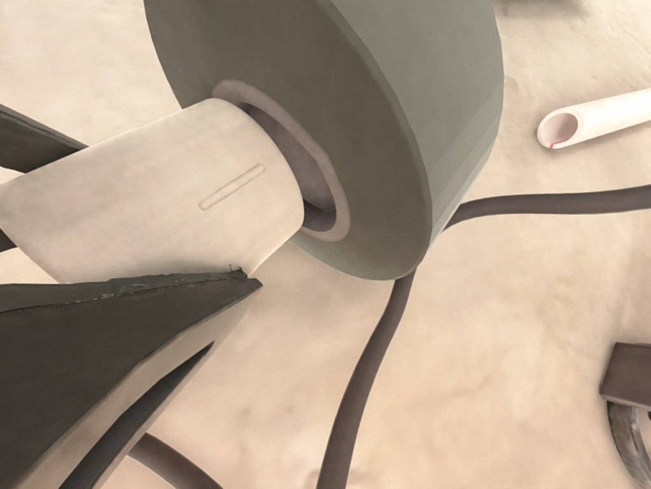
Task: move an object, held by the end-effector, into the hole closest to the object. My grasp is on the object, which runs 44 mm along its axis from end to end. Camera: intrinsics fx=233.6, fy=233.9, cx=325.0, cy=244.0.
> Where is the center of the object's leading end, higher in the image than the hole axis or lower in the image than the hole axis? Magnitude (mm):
Higher, 5.3 mm
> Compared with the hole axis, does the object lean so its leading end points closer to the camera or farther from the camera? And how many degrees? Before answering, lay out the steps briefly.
Leading end at (253, 175)
30 mm back along its center line: (157, 239)
If it were straight, that would be at (166, 246)
The difference has a component of 1.3 px closer to the camera
At about 0.47 px/mm, that's 1.3 / 0.47 = 2.8 mm
Its rear end leans asin(2.8 / 30) = 5° that way, so its leading end points farther from the camera
Answer: Farther, 5°
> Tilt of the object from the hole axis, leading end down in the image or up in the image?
Down
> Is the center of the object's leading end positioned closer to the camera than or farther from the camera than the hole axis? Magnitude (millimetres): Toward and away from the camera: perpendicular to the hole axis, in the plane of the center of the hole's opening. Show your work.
Leading end at (253, 175), hole at (278, 178)
Gap along the axis ≈ 4.2 mm
Pushed straight in, it lands at (263, 166)
Its miss has a component of 4.2 px farther from the camera
Scale that way ≈ 1.27 px/mm
Offset = 4.2 / 1.27 = 3.3 mm
Answer: Farther, 3.3 mm
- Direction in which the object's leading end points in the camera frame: [0.62, -0.64, 0.45]
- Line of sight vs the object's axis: 66°
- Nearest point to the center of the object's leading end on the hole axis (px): (268, 187)
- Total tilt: 7°
